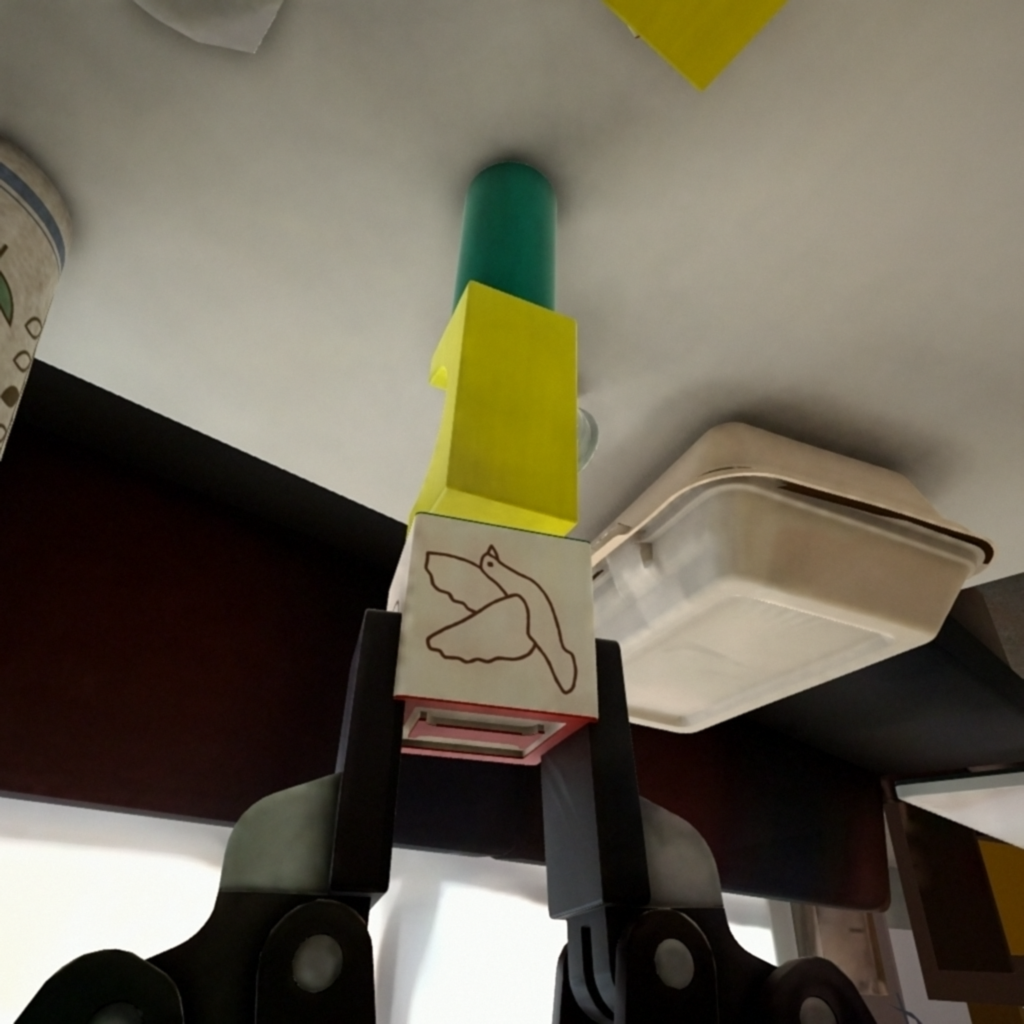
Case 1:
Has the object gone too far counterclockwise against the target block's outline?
Yes
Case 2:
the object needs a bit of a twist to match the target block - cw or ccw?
cw
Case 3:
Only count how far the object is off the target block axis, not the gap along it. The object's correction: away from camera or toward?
Away from the camera.
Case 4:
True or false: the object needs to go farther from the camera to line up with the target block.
True
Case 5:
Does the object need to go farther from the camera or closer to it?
Farther from the camera, by 19.8 mm.
